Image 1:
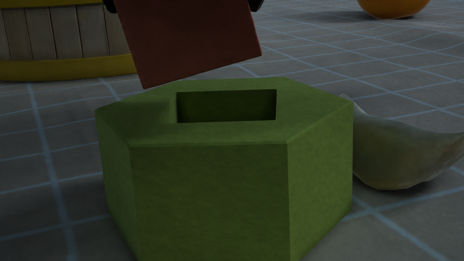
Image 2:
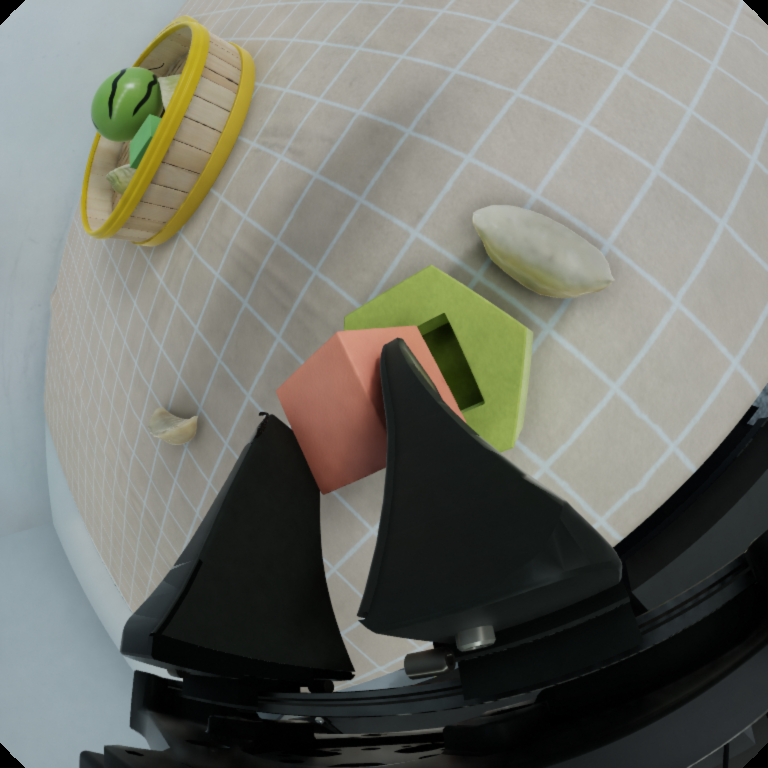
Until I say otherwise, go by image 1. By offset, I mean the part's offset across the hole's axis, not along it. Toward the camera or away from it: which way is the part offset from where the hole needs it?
Toward

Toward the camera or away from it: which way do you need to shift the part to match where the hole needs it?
Away

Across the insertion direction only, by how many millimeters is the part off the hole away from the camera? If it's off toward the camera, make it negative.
-3.9 mm

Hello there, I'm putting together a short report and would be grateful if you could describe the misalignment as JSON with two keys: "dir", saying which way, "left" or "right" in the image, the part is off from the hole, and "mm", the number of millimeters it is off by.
{"dir": "left", "mm": 3.9}

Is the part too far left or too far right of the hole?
left

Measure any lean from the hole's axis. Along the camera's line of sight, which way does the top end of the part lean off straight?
Away from the camera

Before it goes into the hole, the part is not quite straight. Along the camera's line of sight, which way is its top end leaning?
Away from the camera

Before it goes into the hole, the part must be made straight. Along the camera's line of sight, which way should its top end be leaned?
Toward the camera

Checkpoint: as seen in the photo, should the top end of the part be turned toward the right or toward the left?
right
